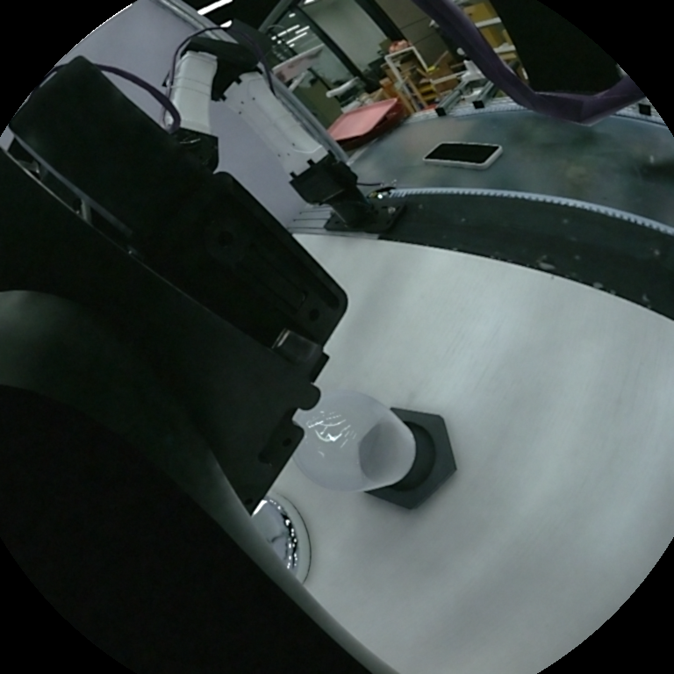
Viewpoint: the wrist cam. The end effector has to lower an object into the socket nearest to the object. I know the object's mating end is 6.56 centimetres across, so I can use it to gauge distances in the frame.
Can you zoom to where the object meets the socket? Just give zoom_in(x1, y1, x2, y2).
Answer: zoom_in(270, 370, 460, 560)
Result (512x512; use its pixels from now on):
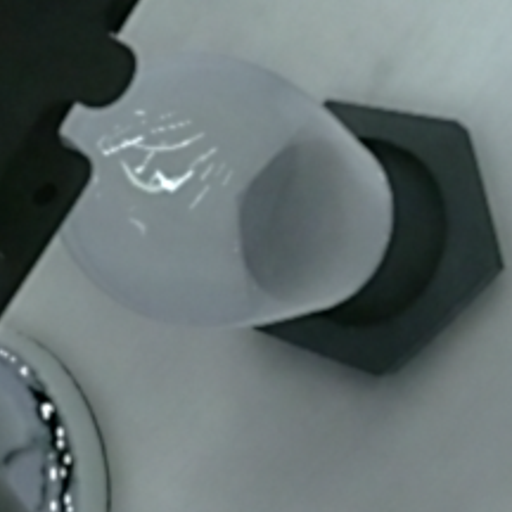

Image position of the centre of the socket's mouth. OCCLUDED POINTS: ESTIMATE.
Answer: x=352, y=231

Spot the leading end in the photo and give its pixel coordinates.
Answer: x=308, y=220

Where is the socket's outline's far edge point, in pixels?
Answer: x=271, y=210

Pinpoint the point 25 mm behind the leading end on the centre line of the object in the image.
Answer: x=268, y=209

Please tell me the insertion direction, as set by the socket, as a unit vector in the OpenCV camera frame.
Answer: [0.60, 0.46, 0.66]

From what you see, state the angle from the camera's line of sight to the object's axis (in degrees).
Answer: 31

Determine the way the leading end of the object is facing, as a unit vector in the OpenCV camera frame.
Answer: [0.63, 0.47, 0.62]

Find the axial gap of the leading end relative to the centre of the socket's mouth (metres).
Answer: 0.007

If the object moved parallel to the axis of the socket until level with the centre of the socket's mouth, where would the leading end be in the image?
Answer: x=318, y=223

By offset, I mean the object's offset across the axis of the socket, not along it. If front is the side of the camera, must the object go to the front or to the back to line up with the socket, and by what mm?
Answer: To the front, 14 mm.

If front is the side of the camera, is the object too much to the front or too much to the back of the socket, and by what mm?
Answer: Too much to the back, 14 mm.

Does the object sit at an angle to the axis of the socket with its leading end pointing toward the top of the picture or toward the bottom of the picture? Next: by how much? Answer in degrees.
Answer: 0°

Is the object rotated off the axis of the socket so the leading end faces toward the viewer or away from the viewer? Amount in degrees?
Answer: 3° toward
